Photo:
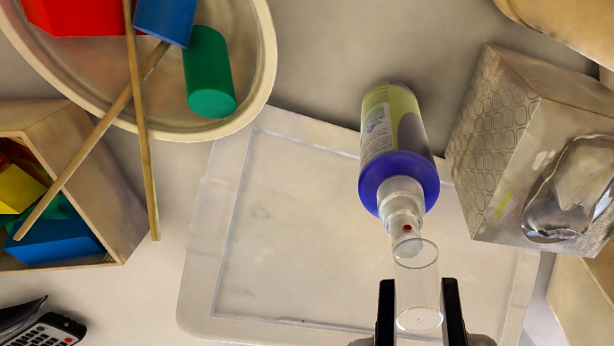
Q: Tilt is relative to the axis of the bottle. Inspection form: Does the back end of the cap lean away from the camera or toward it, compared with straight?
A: The back end leans 5° away from the camera.
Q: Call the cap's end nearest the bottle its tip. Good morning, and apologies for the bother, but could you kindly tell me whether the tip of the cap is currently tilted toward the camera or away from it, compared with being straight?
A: Toward
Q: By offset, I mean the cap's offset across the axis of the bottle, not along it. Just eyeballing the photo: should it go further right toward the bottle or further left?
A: It should go further left.
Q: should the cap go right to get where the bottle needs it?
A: no
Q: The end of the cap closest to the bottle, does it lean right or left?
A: It leans right.
